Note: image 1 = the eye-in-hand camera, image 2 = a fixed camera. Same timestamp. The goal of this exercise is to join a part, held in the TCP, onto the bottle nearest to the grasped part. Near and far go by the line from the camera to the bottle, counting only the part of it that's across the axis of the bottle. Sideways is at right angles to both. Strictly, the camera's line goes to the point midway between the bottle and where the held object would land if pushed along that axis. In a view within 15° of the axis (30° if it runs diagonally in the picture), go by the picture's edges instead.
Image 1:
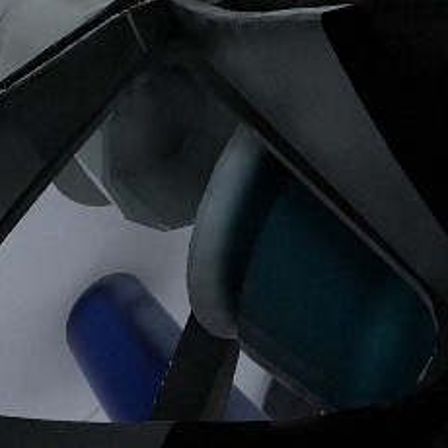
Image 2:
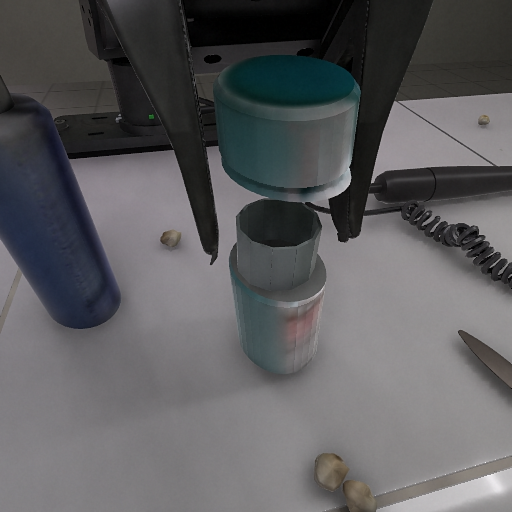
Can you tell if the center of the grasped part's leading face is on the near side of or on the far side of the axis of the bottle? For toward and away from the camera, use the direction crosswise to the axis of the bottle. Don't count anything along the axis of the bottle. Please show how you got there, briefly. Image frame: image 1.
Image 1: leading end at (313, 196), bottle at (189, 146)
Image 2: leading end at (284, 162), bottle at (278, 221)
Let g be the gap along the axis, d the offset away from image 1's camera, and s the offset downward in image 1
s ≈ -2.9 mm
In image 1 it looks 16.2 mm out along the axis: 0.62 g + 0.79 d + 0.03 s = 16.2
In image 2 it looks 17.7 mm out along the axis: 0.8 g - 0.37 d + 0.48 s = 17.7
Solving: g = 24.5 mm, d = 1.4 mm
So: Far side
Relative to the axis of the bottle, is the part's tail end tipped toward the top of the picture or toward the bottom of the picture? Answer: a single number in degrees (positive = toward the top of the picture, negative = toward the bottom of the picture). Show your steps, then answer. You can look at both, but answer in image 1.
Leading end at (313, 196)
10 mm back along its center line: (376, 229)
If it were straight, that would be at (375, 230)
The difference has a component of 0.7 px toward the top of the picture
At about 8.92 px/mm, that's 0.7 / 8.92 = 0.1 mm
Its tail end leans asin(0.1 / 10) = 1° that way, so its leading end points toward the bottom of the picture
So: +1
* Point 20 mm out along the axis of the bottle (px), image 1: (271, 197)
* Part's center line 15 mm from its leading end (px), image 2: (288, 112)
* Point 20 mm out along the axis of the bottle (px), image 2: (281, 170)
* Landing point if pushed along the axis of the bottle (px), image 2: (279, 226)
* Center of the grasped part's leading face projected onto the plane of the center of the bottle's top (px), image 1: (205, 135)
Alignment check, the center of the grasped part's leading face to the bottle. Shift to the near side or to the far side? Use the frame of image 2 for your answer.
Far side
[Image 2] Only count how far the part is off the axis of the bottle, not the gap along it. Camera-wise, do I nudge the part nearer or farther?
farther
